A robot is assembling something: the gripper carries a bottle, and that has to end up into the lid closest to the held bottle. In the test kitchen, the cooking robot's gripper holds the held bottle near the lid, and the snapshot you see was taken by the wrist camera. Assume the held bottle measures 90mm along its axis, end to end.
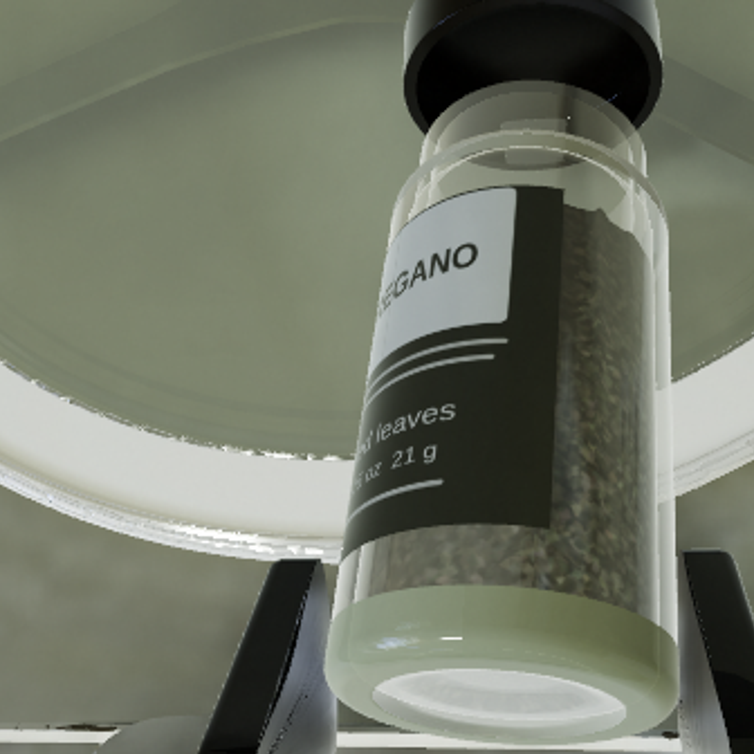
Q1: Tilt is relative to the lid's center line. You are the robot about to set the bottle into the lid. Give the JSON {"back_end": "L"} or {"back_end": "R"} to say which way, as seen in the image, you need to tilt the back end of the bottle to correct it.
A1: {"back_end": "R"}
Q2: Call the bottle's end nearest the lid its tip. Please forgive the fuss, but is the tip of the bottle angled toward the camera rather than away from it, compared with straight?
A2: No
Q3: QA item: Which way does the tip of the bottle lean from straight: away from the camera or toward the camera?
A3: The tip leans 9° away from the camera.
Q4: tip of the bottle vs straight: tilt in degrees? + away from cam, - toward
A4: +9°
